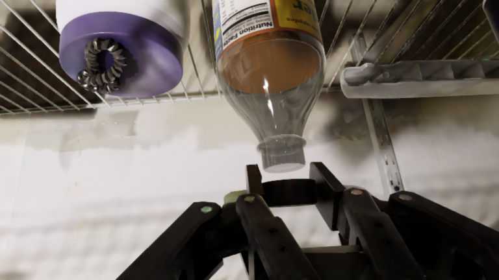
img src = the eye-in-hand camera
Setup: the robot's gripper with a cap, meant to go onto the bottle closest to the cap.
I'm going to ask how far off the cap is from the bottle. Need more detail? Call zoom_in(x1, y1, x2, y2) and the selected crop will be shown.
zoom_in(250, 120, 350, 220)
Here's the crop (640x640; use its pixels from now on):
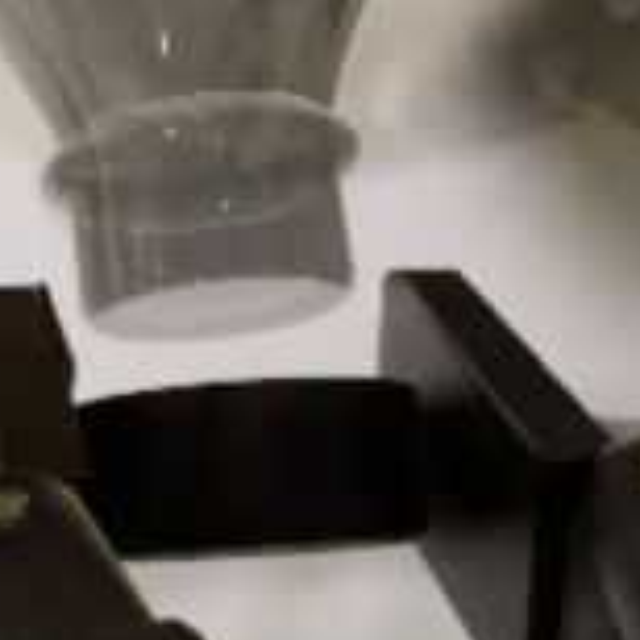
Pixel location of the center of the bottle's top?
(217, 313)
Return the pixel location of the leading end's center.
(238, 400)
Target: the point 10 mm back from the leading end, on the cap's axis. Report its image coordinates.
(249, 518)
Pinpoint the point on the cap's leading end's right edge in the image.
(416, 387)
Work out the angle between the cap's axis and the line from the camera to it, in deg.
84°
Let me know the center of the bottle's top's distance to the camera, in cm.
16.8 cm
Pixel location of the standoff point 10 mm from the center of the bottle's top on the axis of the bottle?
(231, 424)
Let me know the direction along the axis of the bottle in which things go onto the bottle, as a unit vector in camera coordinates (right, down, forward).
[-0.08, -0.94, 0.33]
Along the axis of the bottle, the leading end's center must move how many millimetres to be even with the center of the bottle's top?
8.6 mm
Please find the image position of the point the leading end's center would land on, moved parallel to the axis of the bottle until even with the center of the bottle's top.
(226, 303)
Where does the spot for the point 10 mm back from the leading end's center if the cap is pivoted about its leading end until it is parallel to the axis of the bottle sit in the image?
(253, 517)
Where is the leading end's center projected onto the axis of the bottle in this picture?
(229, 408)
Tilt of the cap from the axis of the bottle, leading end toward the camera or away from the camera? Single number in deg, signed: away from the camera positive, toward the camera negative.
-4
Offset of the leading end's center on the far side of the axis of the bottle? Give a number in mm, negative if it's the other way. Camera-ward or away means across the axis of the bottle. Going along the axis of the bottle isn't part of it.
-3.4
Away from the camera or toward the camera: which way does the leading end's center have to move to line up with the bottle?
away
